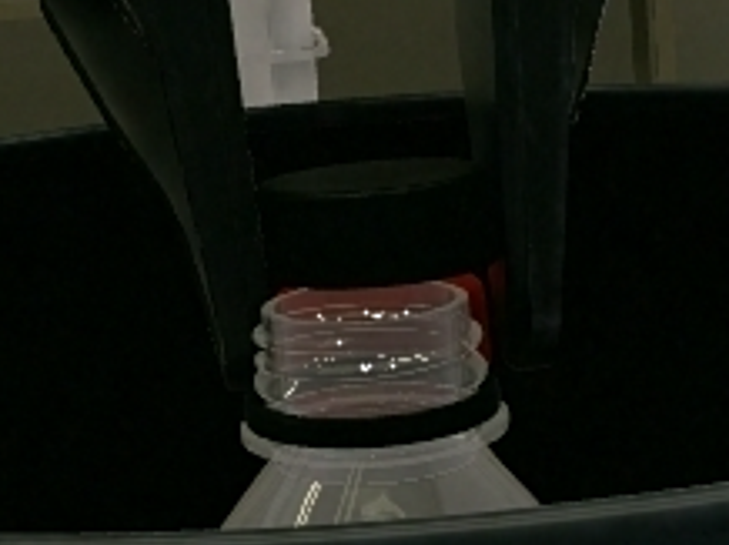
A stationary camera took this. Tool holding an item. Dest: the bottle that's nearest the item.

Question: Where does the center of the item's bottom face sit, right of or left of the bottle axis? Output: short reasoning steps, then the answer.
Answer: Bottom at [380, 265], bottle at [363, 300]
Gap along the axis ≈ 1.5 mm
Pushed straight on, it lands at [380, 277]
Its miss has a component of 18.9 px right
Scale that way ≈ 8.22 px/mm
Offset = 18.9 / 8.22 = 2.3 mm
So: right
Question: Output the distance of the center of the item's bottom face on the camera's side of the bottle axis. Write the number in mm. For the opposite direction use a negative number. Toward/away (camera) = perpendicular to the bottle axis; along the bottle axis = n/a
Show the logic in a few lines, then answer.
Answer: Bottom at [380, 265], bottle at [363, 300]
Gap along the axis ≈ 1.5 mm
Pushed straight on, it lands at [380, 277]
Its miss has a component of 21.4 px farther from the camera
Scale that way ≈ 1.73 px/mm
Offset = 21.4 / 1.73 = 12.4 mm
So: -12.4
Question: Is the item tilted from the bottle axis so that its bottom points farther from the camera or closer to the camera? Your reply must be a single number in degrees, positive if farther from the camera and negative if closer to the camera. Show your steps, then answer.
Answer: If it were straight, the item would be seen about 78° from end-on
It's seen about 80° from end-on
Its top leans 80 - 78 = 2° farther from the camera, so its bottom points closer to the camera
So: -2
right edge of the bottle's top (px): [468, 292]
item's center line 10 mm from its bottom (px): [372, 187]
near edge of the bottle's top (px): [365, 324]
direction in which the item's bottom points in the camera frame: [0.10, 0.99, 0.13]
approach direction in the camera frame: [0.10, 0.98, 0.16]
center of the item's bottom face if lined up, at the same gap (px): [362, 288]
